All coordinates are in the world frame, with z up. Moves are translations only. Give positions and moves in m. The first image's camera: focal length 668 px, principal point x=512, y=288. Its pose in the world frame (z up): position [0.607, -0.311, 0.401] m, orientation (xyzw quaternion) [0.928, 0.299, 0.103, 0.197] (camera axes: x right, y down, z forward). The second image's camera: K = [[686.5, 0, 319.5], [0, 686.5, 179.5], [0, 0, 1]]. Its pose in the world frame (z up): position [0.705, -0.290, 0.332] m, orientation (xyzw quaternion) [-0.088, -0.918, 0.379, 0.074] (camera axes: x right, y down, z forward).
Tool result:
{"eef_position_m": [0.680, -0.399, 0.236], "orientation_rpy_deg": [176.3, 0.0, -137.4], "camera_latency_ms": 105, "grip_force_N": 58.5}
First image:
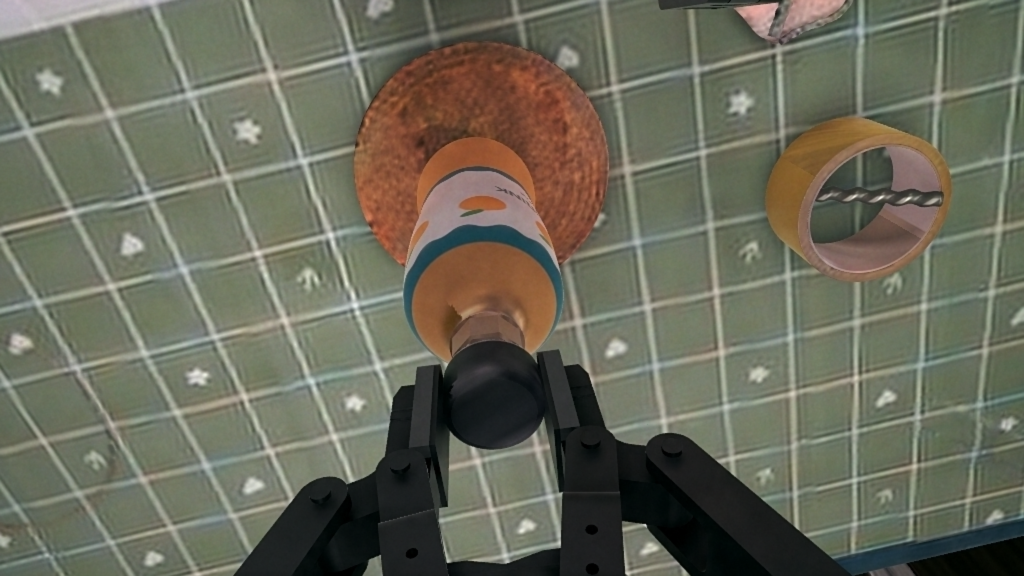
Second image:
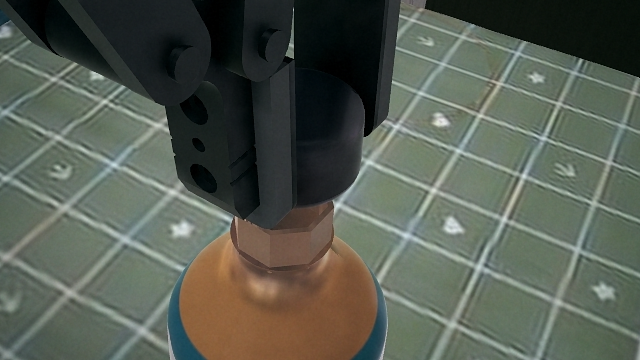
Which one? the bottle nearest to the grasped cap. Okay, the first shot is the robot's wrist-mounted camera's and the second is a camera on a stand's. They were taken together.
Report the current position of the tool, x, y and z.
[0.680, -0.399, 0.236]
